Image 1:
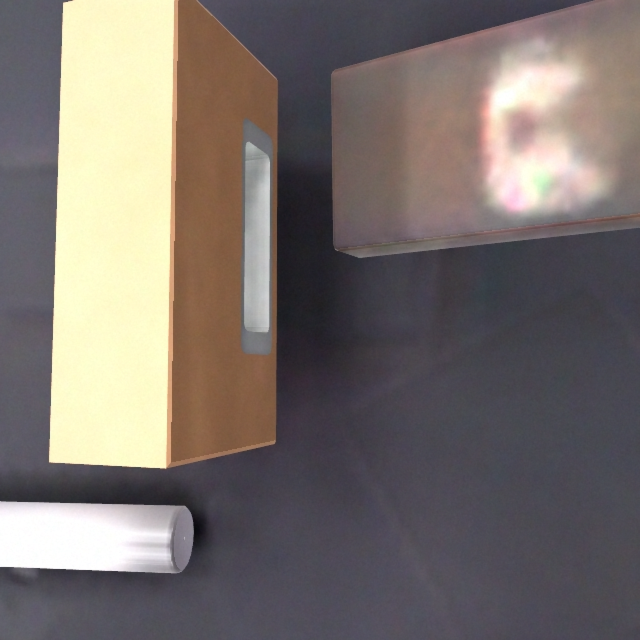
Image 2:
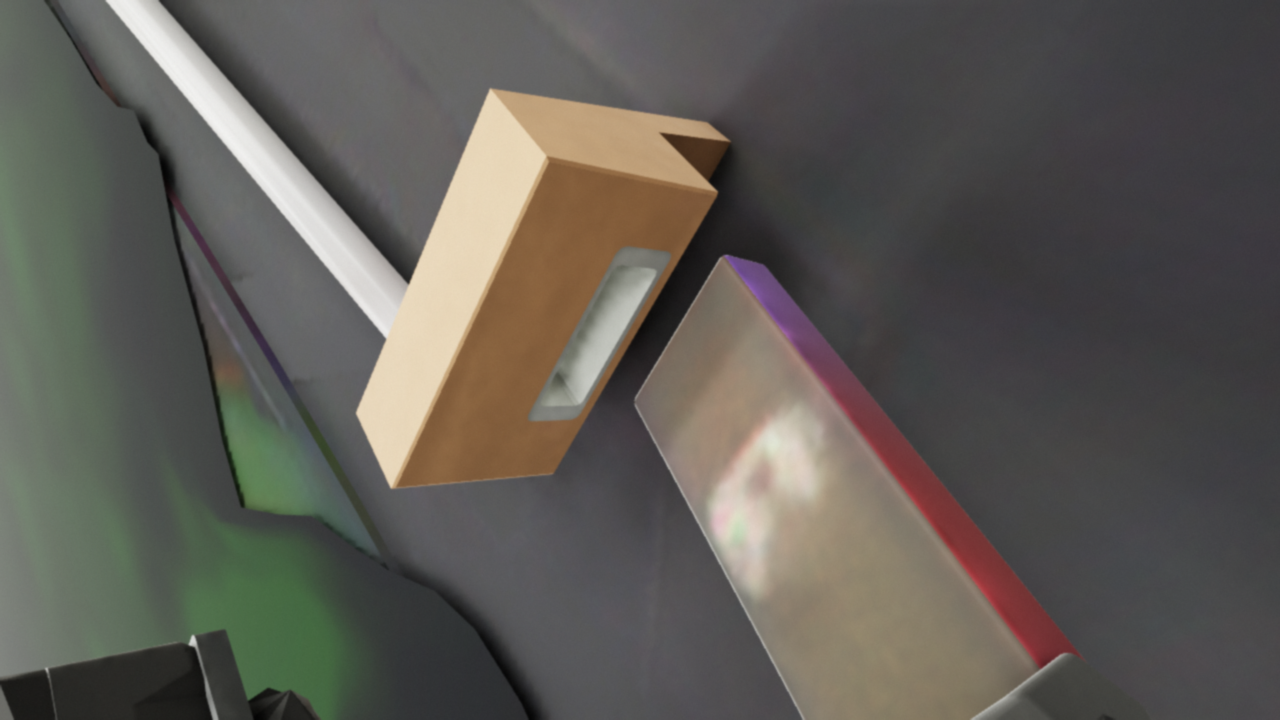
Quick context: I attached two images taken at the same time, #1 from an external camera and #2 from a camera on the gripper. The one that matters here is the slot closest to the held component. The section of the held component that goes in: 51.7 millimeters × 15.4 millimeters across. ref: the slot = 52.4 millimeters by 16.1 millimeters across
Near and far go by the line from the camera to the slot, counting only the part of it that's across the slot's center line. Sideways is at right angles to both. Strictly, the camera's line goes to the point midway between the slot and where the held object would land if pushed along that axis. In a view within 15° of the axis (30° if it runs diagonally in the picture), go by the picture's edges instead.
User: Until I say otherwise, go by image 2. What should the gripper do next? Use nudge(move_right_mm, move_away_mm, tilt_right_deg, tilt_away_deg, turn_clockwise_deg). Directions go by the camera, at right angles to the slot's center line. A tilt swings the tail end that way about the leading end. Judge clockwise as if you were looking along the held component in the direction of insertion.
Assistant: nudge(-22.8, 4.4, 6, 9, 0)

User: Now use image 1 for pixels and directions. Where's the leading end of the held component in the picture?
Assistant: x=342, y=165

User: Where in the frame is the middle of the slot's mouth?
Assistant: x=257, y=239

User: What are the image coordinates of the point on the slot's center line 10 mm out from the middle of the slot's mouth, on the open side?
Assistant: x=290, y=236

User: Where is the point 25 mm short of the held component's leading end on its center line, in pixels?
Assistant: x=424, y=150

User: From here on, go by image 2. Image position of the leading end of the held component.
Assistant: x=695, y=333

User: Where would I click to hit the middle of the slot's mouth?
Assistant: x=596, y=339

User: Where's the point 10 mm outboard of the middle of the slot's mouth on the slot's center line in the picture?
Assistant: x=613, y=362

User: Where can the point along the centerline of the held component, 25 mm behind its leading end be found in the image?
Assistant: x=735, y=395

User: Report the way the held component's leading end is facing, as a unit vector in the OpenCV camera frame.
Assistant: [-0.36, -0.64, 0.68]

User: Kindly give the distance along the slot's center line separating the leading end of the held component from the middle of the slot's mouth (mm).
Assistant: 22.1

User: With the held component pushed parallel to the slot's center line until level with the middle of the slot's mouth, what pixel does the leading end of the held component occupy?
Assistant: x=653, y=283

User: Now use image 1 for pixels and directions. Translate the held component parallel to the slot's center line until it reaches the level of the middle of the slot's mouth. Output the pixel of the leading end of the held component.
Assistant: x=271, y=173
